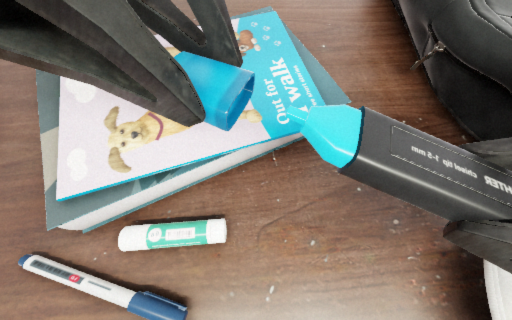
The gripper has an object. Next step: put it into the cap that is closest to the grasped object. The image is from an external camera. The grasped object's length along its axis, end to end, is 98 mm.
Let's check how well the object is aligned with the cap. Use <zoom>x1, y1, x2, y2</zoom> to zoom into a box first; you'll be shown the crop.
<zoom>190, 20, 380, 210</zoom>
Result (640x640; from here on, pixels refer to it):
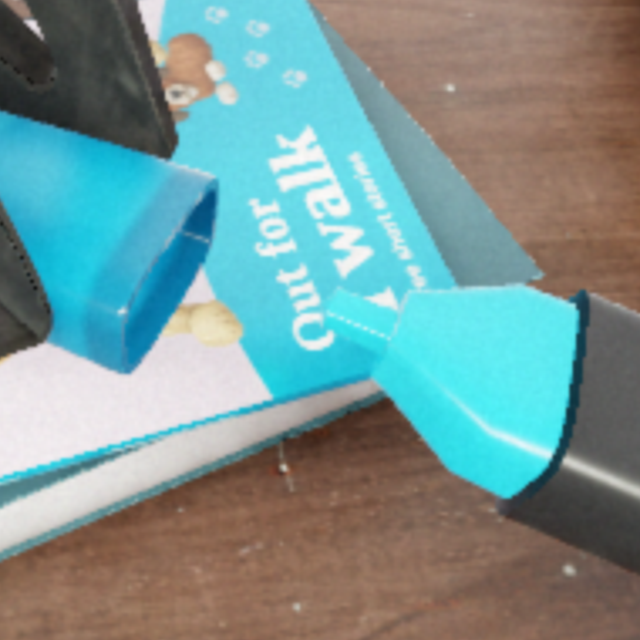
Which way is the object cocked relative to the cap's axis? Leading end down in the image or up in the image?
up
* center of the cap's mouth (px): [173, 274]
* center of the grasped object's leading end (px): [321, 303]
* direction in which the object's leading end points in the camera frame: [-0.91, -0.41, 0.03]
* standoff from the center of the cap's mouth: 17.6 mm
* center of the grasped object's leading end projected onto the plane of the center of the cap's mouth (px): [172, 248]
